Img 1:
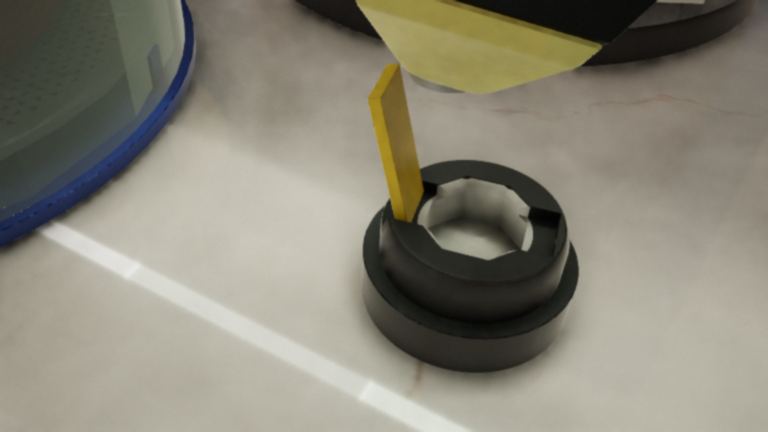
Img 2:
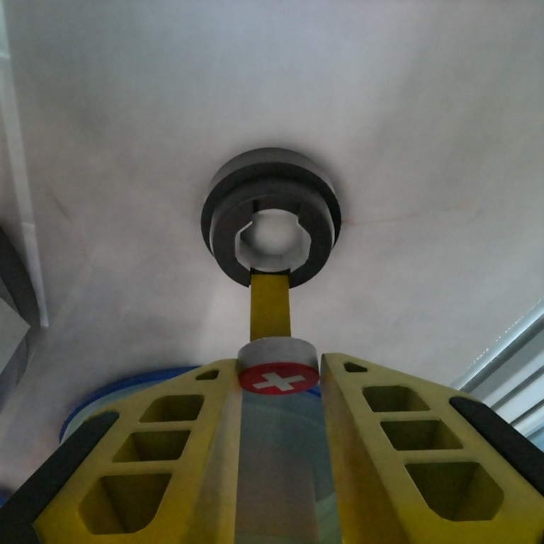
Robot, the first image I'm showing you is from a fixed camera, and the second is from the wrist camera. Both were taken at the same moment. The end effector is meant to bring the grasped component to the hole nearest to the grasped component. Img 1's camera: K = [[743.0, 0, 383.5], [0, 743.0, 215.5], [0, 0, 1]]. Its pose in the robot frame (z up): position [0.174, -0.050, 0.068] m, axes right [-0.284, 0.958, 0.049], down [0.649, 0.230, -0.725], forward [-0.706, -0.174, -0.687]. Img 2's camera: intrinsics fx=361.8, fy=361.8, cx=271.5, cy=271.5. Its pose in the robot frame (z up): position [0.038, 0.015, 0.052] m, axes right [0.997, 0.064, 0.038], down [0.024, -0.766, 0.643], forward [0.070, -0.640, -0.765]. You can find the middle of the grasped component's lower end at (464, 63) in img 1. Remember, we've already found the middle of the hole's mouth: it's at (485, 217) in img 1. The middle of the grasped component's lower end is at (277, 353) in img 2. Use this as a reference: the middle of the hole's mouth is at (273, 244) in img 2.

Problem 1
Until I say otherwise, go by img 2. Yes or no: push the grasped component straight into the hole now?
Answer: No. Tilt the grasped component's rear end 13° to the near side, pivoting on its leading end. Shift the grasped component 0.09 cm right and 0.97 cm to the near side. Then slide it straight in.
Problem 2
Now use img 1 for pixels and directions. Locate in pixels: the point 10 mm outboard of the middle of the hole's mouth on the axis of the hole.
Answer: (491, 184)
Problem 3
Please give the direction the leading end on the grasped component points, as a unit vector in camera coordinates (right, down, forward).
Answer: [0.18, 0.75, 0.64]
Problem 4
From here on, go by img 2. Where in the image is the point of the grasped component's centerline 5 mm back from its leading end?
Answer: (278, 371)
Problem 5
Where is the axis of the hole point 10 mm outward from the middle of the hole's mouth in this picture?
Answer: (274, 262)
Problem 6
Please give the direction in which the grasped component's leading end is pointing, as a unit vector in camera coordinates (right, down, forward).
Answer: [-0.04, -0.80, 0.59]
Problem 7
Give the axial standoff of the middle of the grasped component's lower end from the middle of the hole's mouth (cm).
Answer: 3.86
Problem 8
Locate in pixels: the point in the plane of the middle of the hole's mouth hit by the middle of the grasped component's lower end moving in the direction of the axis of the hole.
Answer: (271, 266)
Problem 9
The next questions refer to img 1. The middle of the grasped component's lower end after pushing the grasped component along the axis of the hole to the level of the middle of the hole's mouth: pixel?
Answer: (443, 208)
